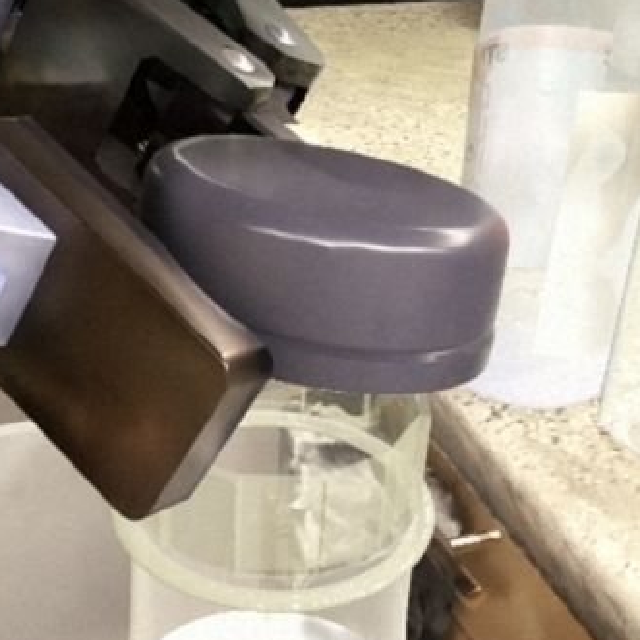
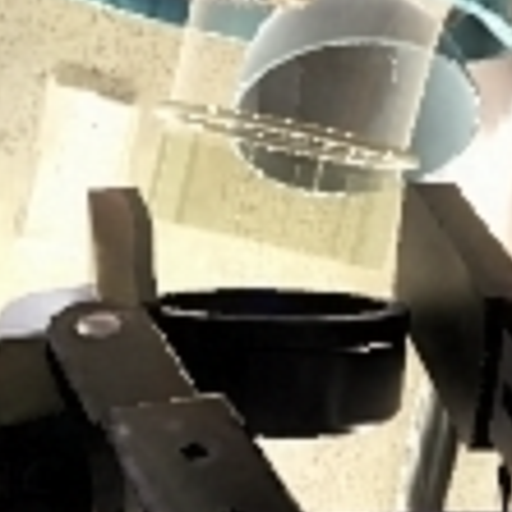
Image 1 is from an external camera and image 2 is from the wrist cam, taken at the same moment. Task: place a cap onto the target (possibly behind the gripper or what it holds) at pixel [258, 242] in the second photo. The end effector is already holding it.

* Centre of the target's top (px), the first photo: (276, 391)
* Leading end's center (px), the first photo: (307, 320)
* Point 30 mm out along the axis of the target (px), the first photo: (286, 135)
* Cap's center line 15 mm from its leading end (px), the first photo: (332, 187)
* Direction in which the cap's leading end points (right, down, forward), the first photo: [-0.19, 0.90, 0.39]
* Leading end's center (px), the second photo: (268, 301)
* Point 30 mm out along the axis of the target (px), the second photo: (210, 446)
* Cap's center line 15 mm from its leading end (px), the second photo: (267, 405)
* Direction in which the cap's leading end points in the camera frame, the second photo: [0.01, -1.00, -0.01]
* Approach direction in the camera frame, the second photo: [0.23, -0.97, 0.01]
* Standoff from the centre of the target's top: 8 mm
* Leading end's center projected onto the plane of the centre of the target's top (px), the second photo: (281, 247)
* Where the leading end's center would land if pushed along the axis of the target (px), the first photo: (304, 381)
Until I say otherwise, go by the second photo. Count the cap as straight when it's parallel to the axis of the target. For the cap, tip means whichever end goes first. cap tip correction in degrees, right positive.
12
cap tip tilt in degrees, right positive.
-12
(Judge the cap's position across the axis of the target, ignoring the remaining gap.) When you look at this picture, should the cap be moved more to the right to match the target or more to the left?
left
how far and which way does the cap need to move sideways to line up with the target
3 mm left
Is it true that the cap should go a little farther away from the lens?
No
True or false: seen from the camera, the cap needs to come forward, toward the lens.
True
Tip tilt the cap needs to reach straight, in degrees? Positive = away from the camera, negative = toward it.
+3°
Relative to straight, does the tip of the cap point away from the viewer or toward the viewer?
toward
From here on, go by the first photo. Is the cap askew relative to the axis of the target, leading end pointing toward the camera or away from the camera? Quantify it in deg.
Toward, 10°
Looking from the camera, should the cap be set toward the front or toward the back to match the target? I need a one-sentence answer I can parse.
It should be set toward the front.
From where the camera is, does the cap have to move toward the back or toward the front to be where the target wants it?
front
